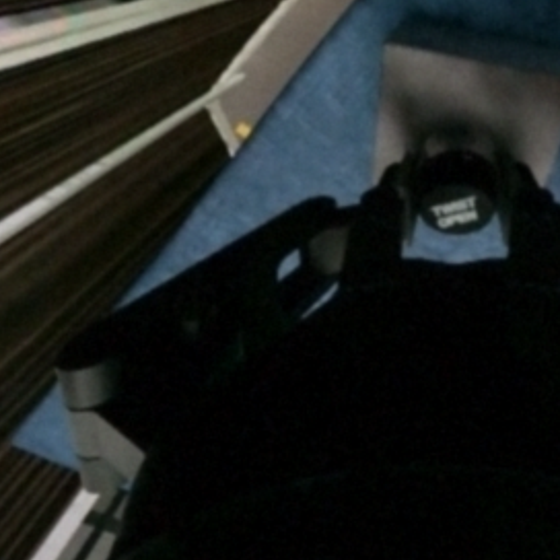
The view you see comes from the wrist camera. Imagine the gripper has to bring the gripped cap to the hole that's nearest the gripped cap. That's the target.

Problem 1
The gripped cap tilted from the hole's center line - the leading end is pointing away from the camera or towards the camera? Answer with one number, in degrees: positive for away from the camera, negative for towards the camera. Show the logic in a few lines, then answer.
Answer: Leading end at [457, 178]
10 mm back along its center line: [457, 197]
If it were straight, that would be at [456, 195]
The difference has a component of 1.6 px away from the camera
At about 1.87 px/mm, that's 1.6 / 1.87 = 0.9 mm
Its back end leans asin(0.9 / 10) = 5° that way, so its leading end points towards the camera
Answer: -5
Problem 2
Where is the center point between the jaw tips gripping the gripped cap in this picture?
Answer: [457, 177]
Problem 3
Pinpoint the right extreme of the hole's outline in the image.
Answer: [497, 164]
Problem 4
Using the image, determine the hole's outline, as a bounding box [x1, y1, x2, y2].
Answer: [421, 127, 498, 189]
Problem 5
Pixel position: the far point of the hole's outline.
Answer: [456, 188]
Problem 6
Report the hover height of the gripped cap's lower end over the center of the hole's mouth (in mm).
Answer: 12.6
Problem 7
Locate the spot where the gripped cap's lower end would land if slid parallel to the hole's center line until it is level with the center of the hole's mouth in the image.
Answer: [460, 159]
